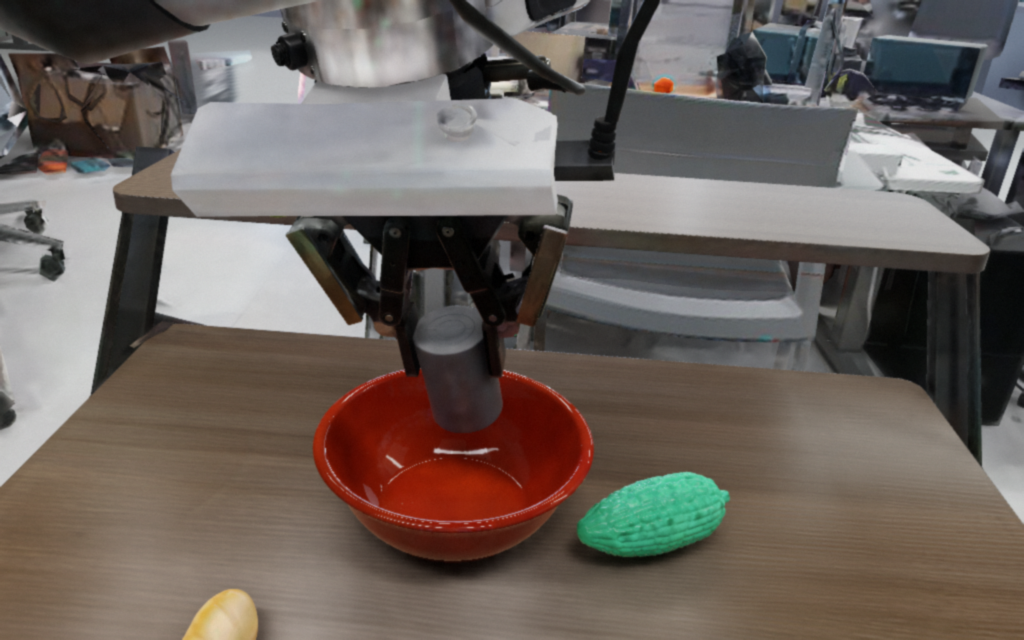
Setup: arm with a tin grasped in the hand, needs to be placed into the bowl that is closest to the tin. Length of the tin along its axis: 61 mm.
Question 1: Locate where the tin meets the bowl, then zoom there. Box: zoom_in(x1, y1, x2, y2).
zoom_in(200, 140, 700, 640)
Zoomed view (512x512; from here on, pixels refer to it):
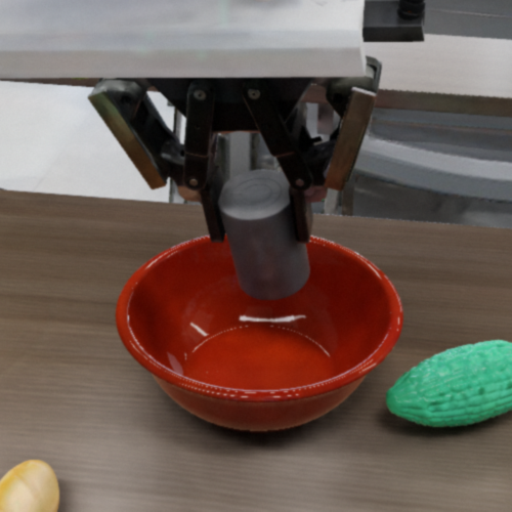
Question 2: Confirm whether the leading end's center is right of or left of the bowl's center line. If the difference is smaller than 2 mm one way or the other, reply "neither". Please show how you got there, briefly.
Leading end at (273, 274), bowl at (261, 299)
Gap along the axis ≈ 7.3 mm
Pushed straight in, it lands at (273, 284)
Its miss has a component of 11.8 px right
Scale that way ≈ 1.75 px/mm
Offset = 11.8 / 1.75 = 6.7 mm
=> right
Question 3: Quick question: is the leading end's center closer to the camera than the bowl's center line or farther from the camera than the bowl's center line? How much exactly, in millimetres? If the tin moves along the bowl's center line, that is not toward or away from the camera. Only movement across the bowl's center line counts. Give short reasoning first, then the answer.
Leading end at (273, 274), bowl at (261, 299)
Gap along the axis ≈ 7.3 mm
Pushed straight in, it lands at (273, 284)
Its miss has a component of 15.4 px farther from the camera
Scale that way ≈ 1.0 px/mm
Offset = 15.4 / 1.0 = 15.4 mm
=> farther, 15.4 mm
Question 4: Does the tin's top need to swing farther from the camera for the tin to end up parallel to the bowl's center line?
yes
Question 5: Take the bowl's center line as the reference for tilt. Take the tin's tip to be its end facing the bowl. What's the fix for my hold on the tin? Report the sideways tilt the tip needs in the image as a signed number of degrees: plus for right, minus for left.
-10°
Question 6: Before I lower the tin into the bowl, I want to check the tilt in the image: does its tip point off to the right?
Yes
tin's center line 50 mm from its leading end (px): (260, 207)
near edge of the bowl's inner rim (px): (258, 389)
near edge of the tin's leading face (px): (274, 300)
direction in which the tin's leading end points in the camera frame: [0.12, 0.78, 0.61]
